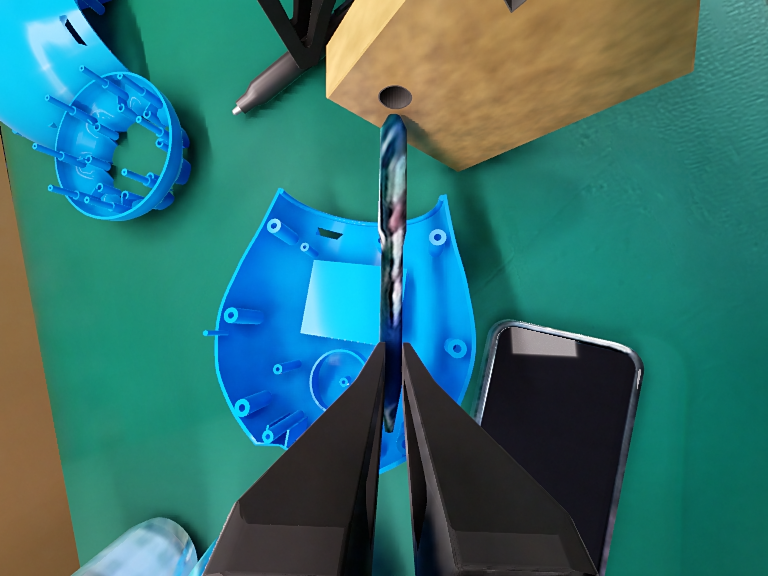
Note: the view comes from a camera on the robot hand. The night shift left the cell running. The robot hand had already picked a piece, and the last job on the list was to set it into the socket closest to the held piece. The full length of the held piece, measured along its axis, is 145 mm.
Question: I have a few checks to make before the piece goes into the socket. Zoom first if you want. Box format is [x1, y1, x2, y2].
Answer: [320, 50, 480, 210]
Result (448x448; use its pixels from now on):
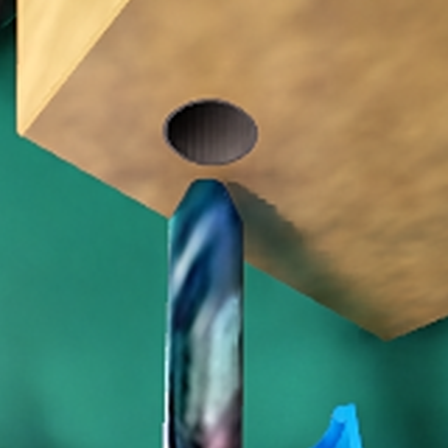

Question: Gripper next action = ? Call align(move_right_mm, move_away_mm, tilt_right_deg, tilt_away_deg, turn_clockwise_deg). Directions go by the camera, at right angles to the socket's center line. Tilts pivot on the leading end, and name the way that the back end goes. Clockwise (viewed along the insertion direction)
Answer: align(0.5, -8.4, 1, -3, 0)
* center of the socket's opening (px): [210, 134]
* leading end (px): [207, 187]
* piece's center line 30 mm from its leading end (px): [204, 377]
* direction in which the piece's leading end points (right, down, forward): [0.01, -1.00, -0.04]
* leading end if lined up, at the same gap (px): [210, 147]
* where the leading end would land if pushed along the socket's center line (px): [207, 175]
